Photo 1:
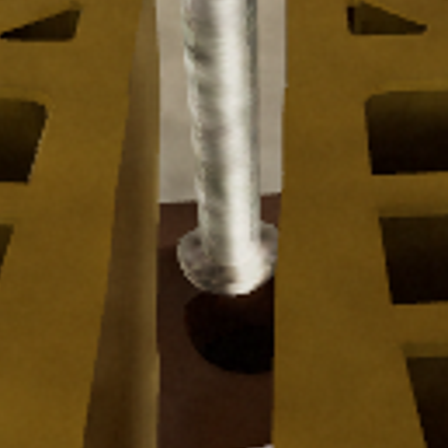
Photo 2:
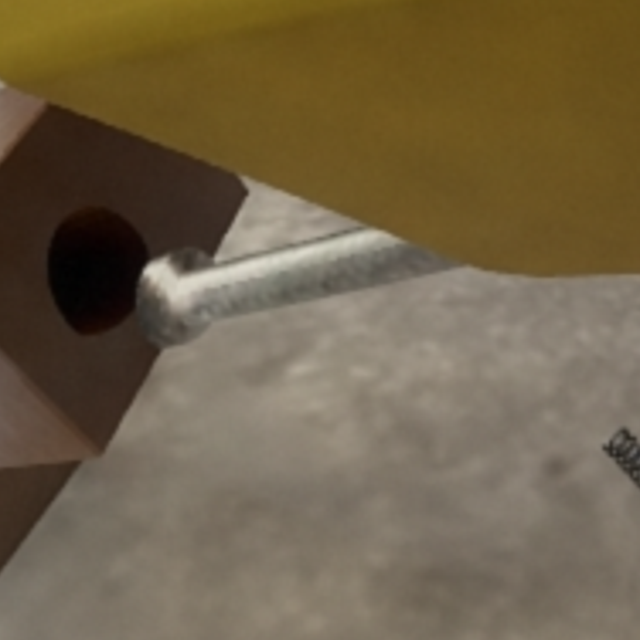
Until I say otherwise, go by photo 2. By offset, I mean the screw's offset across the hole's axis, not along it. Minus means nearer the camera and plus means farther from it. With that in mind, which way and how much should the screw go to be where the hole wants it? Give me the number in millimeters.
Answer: -3.6 mm

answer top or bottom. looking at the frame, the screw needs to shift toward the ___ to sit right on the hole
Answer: top

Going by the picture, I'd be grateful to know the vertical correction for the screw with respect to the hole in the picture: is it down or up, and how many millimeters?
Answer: Up, 4.3 mm

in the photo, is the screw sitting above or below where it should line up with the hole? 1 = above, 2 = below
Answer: 2

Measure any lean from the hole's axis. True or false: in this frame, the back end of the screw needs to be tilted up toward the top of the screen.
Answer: True
